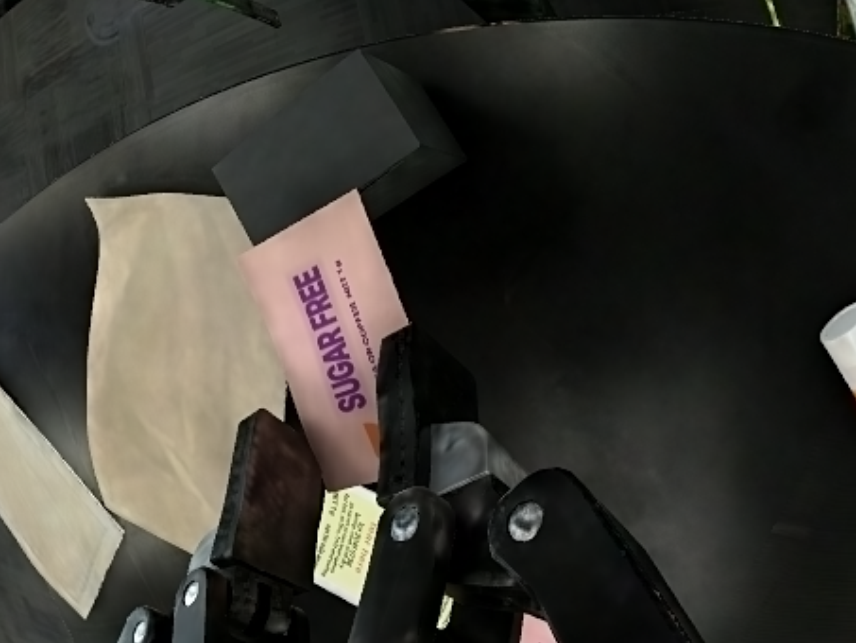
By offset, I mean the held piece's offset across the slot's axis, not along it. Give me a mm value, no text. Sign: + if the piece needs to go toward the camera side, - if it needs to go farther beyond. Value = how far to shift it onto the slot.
-25.4
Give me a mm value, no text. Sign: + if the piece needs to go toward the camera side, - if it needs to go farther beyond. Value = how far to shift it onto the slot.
-25.4
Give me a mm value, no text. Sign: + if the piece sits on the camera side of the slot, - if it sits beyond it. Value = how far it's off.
25.4
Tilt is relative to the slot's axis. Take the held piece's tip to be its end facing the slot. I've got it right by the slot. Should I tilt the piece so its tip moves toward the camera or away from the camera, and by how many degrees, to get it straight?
Tip toward the camera, 2°
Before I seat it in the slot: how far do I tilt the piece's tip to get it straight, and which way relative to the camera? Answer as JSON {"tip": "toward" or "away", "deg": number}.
{"tip": "toward", "deg": 2}
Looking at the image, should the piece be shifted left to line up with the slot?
No
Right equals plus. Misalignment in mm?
-12.3 mm
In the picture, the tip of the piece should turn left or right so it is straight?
left
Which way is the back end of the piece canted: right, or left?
It's canted left.
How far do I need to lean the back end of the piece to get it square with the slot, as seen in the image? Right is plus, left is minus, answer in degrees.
7°
